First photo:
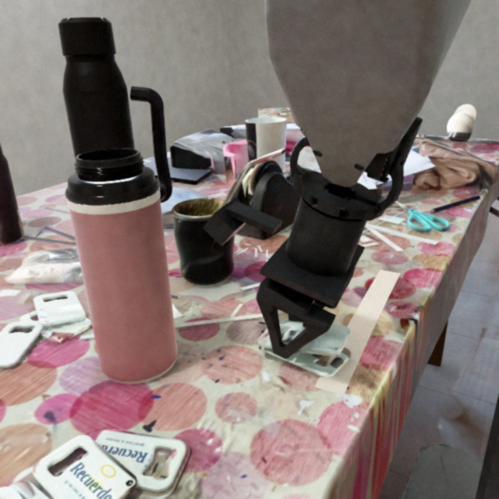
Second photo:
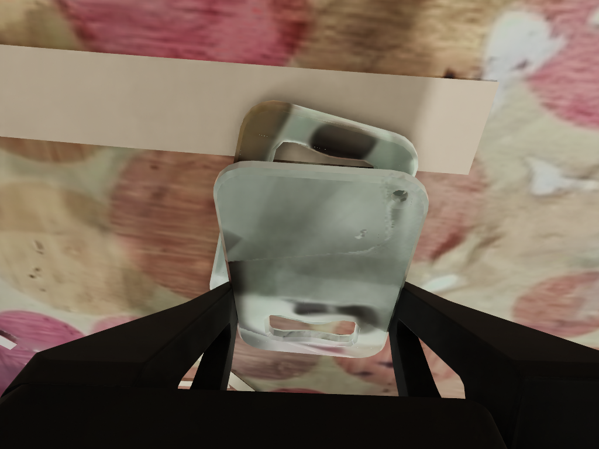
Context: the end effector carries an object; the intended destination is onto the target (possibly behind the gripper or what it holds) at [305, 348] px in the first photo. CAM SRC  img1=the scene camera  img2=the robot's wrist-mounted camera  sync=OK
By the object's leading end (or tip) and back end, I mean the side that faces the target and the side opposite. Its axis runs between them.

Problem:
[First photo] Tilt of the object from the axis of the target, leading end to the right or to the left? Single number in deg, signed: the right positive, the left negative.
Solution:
7

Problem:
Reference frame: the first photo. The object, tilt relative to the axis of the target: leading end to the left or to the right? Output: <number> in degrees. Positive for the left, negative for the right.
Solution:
-7

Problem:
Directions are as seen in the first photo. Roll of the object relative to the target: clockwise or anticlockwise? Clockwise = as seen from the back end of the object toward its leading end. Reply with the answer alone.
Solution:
anticlockwise

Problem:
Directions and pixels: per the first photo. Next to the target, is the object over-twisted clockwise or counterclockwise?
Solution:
counterclockwise

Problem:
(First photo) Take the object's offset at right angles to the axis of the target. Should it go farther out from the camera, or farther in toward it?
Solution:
Farther out from the camera, 5 mm.

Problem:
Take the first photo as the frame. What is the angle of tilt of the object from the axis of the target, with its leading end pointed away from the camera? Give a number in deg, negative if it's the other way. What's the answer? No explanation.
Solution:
-3
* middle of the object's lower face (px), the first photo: [303, 338]
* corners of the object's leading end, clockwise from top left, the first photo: [274, 322], [352, 330], [339, 357], [254, 347]
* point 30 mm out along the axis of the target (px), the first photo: [305, 322]
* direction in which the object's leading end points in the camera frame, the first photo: [0.15, 0.93, 0.33]
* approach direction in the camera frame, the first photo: [0.03, 0.92, 0.40]
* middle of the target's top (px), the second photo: [299, 238]
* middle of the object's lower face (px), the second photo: [315, 274]
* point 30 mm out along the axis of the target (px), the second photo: [291, 315]
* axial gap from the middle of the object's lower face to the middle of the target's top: 15 mm
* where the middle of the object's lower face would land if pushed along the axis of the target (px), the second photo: [317, 239]
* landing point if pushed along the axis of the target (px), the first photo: [303, 351]
